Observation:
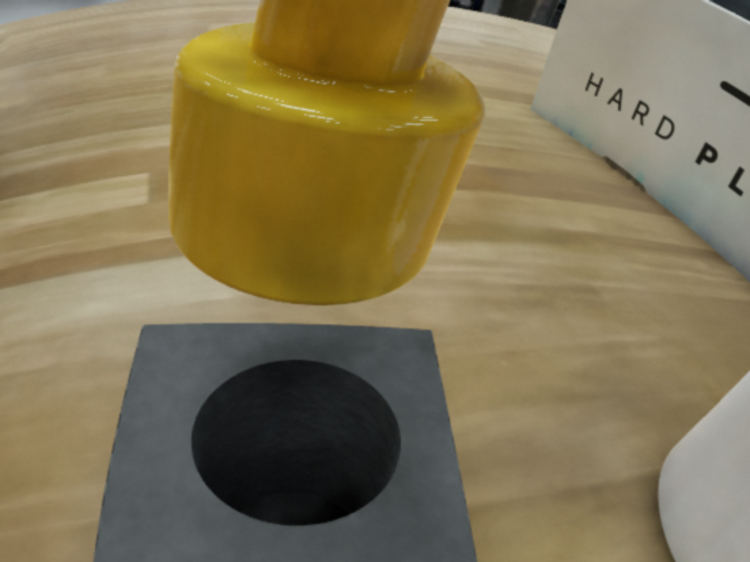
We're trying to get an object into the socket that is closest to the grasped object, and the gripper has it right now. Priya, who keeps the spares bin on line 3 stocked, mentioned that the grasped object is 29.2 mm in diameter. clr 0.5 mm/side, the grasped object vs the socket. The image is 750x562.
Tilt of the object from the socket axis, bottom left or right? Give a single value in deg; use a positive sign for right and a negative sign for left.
-4.9
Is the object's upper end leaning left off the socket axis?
no
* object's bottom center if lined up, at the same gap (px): [309, 252]
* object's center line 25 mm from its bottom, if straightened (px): [328, 6]
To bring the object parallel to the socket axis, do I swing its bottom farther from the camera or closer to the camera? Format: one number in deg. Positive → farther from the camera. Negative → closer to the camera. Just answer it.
-2.8
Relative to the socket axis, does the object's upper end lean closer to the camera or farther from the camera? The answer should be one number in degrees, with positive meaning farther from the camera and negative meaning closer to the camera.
-2.8
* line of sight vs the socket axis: 38.4 degrees
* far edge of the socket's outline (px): [299, 359]
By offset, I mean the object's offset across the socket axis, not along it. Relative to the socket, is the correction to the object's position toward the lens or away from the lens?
Toward the lens
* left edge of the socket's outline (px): [191, 431]
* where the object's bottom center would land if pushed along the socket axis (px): [290, 404]
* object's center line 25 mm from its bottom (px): [352, 12]
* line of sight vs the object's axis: 56.1 degrees
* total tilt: 5.6 degrees
